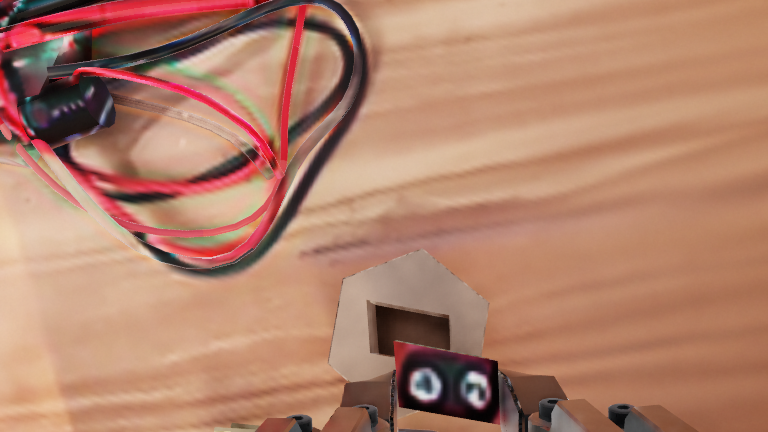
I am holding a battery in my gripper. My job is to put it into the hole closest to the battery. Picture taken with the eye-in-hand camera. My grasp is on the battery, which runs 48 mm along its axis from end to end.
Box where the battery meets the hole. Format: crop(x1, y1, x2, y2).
crop(310, 142, 600, 432)
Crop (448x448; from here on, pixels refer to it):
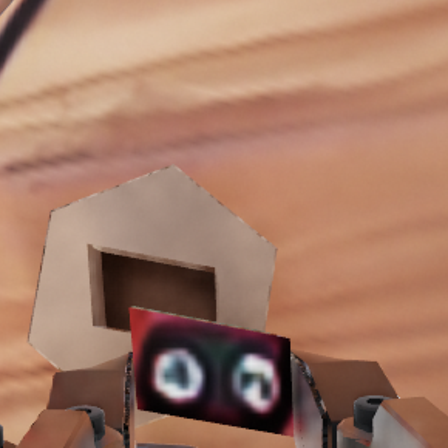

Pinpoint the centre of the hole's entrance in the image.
(151, 295)

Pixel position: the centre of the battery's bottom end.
(200, 358)

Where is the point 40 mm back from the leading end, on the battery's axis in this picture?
(209, 370)

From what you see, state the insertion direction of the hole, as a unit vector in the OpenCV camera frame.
[0.09, 0.16, 0.98]

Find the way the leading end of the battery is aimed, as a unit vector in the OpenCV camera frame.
[0.03, 0.14, 0.99]

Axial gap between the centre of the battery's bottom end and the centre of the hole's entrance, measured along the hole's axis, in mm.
Hard to tell from nearly end-on: about 0 to 22 mm. A side view would help.

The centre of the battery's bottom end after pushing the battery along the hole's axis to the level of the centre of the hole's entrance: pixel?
(201, 357)

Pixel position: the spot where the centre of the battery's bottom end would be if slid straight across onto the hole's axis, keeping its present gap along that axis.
(148, 294)

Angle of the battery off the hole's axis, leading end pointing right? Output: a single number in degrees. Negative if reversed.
-4

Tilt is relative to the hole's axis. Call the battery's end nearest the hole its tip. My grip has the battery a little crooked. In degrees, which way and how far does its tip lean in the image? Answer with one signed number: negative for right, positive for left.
4°

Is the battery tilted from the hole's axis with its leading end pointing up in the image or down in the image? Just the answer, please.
up

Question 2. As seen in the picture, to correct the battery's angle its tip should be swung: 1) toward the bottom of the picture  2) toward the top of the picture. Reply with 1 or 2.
1

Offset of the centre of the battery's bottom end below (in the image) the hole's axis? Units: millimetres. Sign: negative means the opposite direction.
12.7

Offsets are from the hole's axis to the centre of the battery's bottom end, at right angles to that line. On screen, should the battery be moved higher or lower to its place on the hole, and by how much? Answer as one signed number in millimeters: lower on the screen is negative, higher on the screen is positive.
+12.7 mm

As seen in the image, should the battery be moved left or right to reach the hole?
Left
